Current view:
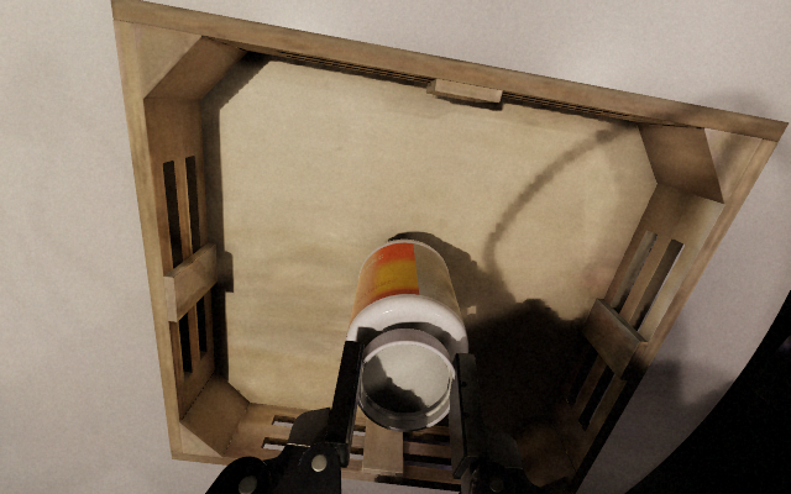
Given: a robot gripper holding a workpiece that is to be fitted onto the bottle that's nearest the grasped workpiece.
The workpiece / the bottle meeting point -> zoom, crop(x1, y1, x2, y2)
crop(250, 234, 510, 494)
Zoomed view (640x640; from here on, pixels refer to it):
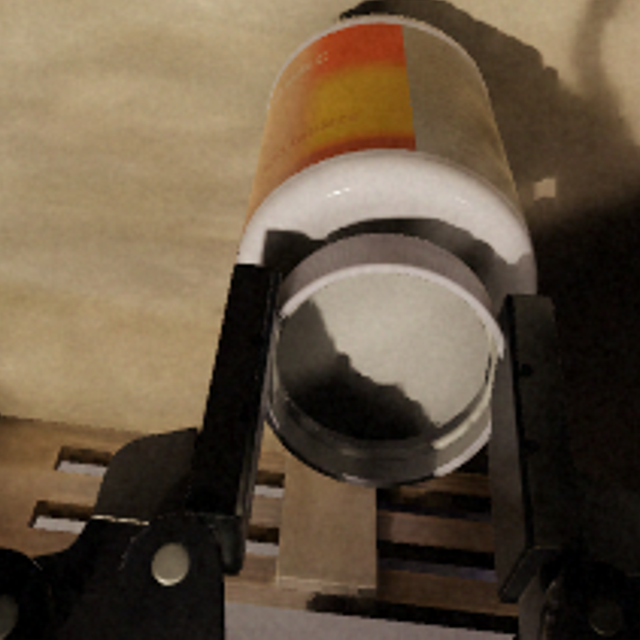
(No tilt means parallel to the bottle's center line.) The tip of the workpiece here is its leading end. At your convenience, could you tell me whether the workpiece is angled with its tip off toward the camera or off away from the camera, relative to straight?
Away
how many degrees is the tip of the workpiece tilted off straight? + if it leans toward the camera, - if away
-9°
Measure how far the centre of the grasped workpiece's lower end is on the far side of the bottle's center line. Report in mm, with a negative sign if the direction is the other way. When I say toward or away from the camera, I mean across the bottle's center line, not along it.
0.5
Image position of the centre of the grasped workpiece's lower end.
(381, 338)
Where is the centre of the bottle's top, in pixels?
(386, 304)
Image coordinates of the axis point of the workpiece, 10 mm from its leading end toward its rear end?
(383, 375)
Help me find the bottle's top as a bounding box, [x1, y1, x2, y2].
[242, 180, 532, 411]
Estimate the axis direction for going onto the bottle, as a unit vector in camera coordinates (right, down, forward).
[0.00, -0.39, 0.92]
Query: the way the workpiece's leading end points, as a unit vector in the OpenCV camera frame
[0.00, -0.23, 0.97]
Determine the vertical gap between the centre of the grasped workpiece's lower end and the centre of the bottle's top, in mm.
7.7
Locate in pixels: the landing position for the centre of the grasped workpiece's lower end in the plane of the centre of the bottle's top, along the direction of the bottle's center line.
(380, 306)
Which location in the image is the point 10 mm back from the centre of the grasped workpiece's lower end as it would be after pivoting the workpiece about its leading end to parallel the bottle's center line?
(383, 383)
